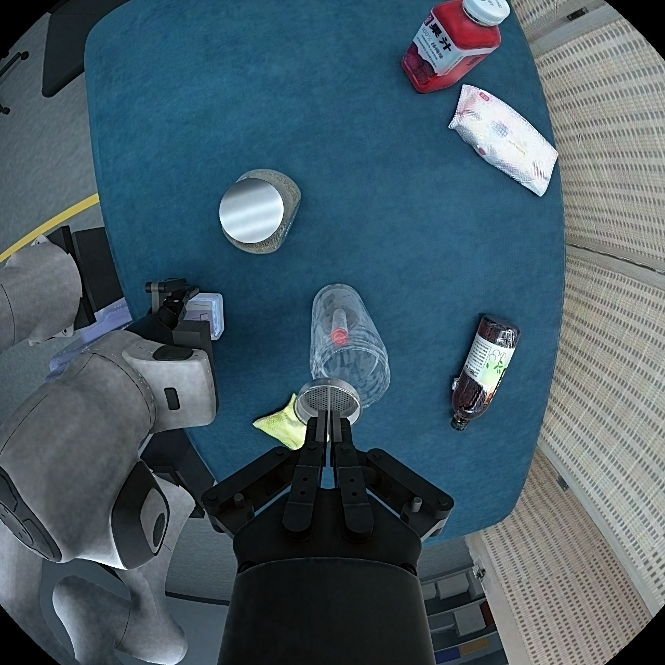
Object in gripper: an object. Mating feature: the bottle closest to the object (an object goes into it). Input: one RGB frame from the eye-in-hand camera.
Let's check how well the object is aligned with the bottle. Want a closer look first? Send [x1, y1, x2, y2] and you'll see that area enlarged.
[220, 260, 430, 470]
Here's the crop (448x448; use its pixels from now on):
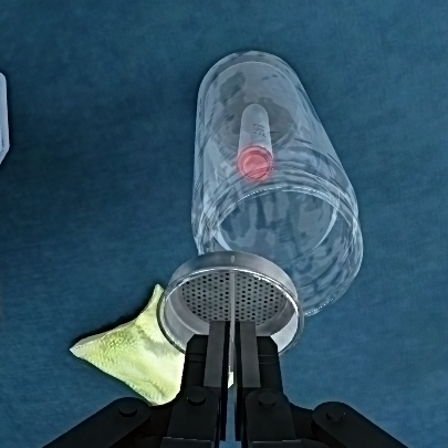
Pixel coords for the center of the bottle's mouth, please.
[283, 258]
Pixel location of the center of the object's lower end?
[232, 294]
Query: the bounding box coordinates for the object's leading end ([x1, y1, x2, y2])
[171, 248, 293, 335]
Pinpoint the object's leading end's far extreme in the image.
[240, 335]
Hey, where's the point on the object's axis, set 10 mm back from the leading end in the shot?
[230, 314]
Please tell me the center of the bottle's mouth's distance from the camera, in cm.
22.8 cm
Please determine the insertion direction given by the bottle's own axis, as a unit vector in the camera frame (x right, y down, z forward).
[-0.05, -0.38, 0.92]
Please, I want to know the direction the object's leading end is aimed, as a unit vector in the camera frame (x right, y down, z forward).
[0.06, -0.53, 0.85]
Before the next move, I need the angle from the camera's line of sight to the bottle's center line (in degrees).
33°
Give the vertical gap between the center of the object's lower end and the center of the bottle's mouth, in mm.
6.2 mm
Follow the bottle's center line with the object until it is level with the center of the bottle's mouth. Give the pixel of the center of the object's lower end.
[231, 285]
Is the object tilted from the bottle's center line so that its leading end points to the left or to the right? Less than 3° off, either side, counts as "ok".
Right
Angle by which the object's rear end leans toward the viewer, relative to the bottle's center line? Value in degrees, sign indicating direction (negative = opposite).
-9
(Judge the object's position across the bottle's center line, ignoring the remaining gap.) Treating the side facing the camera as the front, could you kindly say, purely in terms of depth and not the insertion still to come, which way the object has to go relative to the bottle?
Toward the front
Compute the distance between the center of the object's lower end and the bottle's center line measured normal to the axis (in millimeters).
21.5 mm
